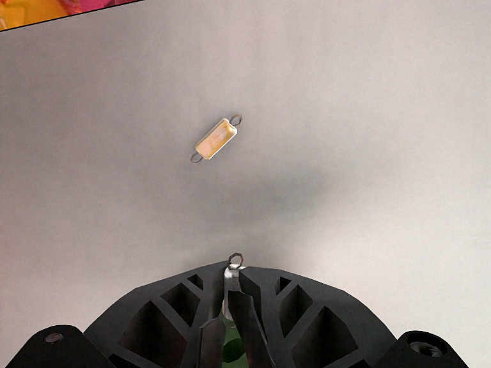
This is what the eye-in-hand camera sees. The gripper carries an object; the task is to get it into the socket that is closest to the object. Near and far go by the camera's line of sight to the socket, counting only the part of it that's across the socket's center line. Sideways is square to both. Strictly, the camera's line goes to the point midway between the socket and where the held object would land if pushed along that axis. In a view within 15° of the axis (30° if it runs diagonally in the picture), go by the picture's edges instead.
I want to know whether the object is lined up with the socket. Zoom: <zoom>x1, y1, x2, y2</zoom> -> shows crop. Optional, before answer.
<zoom>150, 208, 310, 368</zoom>
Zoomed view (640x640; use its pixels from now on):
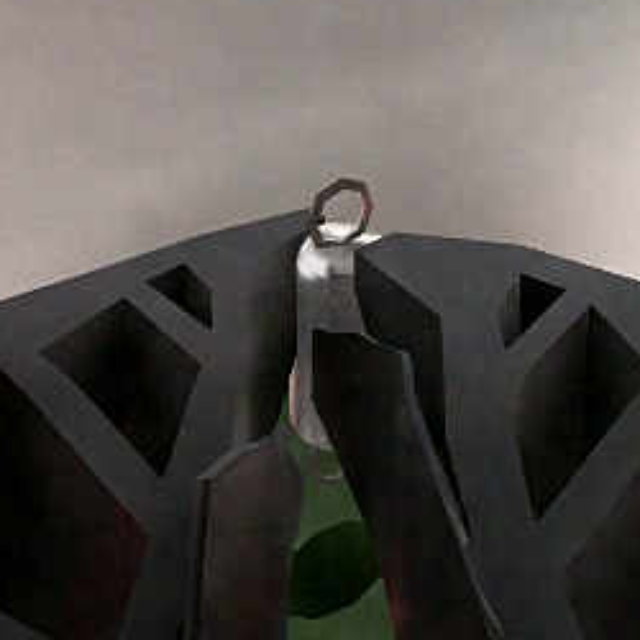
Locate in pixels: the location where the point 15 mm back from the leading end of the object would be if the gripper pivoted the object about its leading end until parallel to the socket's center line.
(255, 335)
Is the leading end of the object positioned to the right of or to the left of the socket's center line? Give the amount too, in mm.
3 mm right
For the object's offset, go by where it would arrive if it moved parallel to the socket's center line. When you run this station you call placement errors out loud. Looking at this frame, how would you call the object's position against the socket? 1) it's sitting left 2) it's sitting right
2
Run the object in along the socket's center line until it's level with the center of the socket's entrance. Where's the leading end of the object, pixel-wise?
(360, 523)
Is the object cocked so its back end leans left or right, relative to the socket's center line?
right
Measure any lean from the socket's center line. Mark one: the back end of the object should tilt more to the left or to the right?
left
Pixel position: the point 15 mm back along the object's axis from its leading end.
(339, 315)
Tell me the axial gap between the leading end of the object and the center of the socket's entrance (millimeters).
4
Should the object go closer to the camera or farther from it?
Closer
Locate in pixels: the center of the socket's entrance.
(332, 568)
